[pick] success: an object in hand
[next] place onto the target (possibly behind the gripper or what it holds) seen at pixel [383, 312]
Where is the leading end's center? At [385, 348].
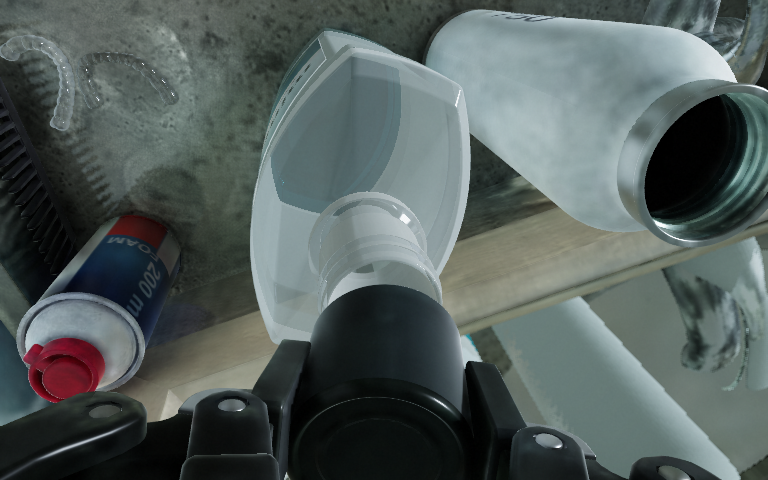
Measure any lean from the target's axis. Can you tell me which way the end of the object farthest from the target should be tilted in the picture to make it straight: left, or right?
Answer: Right
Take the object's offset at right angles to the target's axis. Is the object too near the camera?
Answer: No
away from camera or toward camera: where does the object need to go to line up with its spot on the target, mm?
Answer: toward camera, 7.5 mm
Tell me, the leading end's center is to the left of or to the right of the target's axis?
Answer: left
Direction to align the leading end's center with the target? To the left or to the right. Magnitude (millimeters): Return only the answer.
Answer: right, 1.9 mm
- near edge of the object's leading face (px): [369, 283]
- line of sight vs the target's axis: 33 deg
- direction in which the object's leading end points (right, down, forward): [0.04, -0.41, 0.91]
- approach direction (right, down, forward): [-0.14, -0.41, 0.90]
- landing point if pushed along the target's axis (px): [382, 335]
